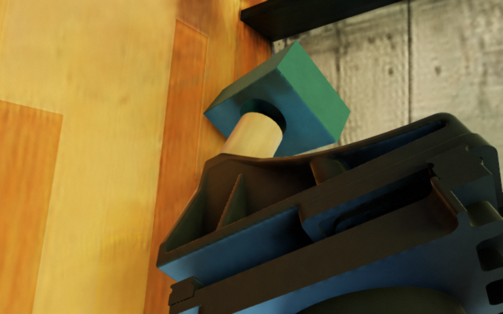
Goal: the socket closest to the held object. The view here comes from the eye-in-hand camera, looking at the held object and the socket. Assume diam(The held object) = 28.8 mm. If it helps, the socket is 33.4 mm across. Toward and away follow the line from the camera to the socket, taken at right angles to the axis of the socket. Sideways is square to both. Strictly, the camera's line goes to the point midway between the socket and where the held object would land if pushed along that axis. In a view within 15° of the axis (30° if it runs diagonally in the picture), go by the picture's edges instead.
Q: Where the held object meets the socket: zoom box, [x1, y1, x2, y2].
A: [230, 70, 350, 190]
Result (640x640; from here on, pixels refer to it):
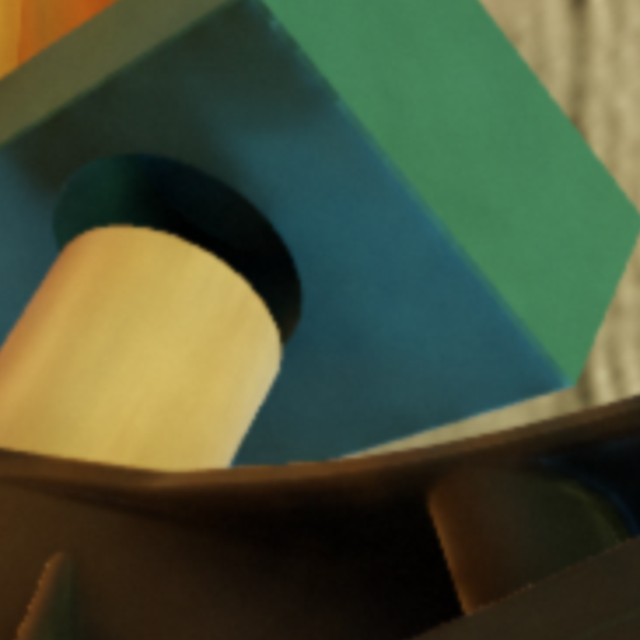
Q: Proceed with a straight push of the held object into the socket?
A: Not yet. Swing the held object's rear end 2.4° left and 4.2° to the near side, pivoting on its leading end. Move the held object 2.5 mm left and 3.7 mm to the far side. Then guide it straight in.
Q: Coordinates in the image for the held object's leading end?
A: x=169, y=313
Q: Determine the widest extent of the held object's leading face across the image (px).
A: 246 px
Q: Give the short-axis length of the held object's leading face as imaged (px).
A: 143 px
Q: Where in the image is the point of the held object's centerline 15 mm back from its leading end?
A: x=115, y=407
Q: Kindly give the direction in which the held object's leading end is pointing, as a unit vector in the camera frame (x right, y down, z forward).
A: [0.42, -0.76, 0.50]
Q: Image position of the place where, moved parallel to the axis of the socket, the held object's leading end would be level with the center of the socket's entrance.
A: x=203, y=259
